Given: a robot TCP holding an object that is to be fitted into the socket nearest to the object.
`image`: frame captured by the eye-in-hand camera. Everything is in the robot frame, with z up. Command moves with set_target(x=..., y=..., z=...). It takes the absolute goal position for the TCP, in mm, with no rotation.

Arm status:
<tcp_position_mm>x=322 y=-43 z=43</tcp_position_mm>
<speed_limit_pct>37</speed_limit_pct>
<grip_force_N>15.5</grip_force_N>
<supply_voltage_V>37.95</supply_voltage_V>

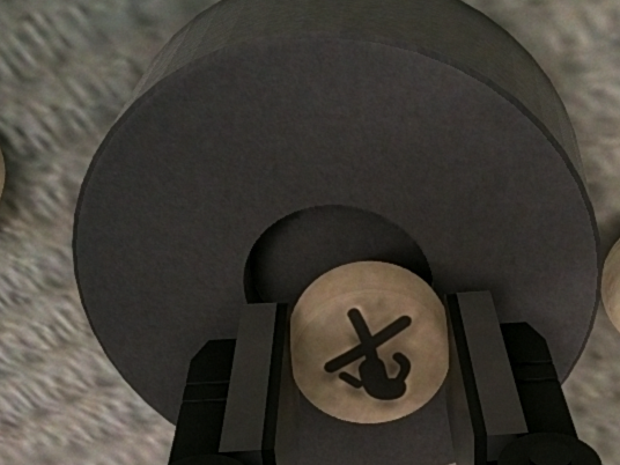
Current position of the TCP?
x=322 y=-43 z=43
